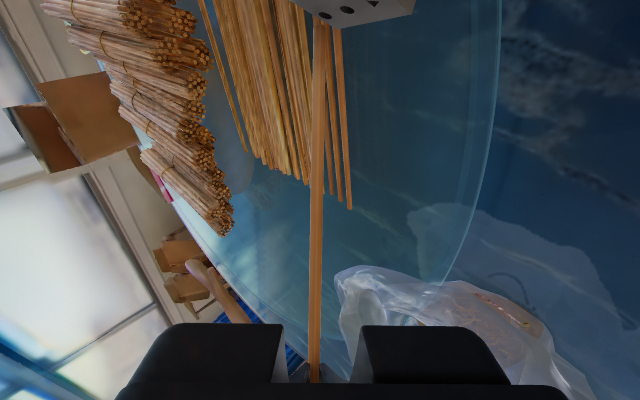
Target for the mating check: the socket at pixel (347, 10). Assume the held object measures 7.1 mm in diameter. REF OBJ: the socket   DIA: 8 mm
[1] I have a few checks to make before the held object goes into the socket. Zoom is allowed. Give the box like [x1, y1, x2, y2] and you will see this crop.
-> [290, 0, 390, 100]
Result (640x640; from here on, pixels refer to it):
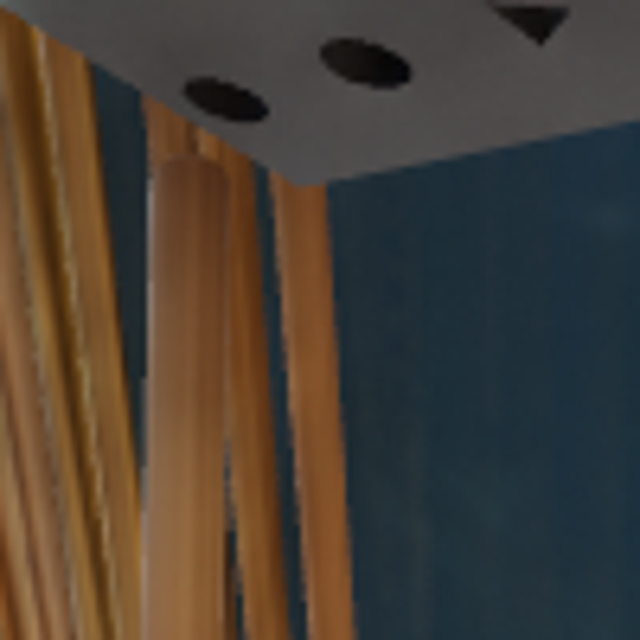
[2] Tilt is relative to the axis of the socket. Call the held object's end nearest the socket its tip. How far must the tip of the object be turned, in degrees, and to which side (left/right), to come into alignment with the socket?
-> 11.3 degrees, right
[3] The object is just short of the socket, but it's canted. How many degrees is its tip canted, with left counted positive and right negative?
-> +11.3°
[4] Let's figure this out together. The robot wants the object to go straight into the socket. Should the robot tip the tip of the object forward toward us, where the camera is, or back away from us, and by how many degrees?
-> Forward toward us, 19.2 degrees.
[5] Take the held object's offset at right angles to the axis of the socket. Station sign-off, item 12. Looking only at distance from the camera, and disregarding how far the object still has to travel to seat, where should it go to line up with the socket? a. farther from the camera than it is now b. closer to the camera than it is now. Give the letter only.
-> b
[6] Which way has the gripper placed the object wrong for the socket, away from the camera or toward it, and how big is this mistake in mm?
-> Away from the camera, 10.2 mm.
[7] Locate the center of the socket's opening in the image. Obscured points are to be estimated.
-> (365, 64)
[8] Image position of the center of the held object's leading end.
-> (190, 179)
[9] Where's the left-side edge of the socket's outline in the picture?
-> (318, 50)
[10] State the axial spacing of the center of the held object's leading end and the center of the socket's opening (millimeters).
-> 8.8 mm
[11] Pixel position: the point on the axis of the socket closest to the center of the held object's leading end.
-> (339, 175)
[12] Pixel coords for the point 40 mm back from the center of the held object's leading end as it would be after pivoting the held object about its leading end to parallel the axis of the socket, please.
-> (86, 637)
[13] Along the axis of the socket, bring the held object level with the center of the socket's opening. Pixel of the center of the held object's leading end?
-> (214, 73)
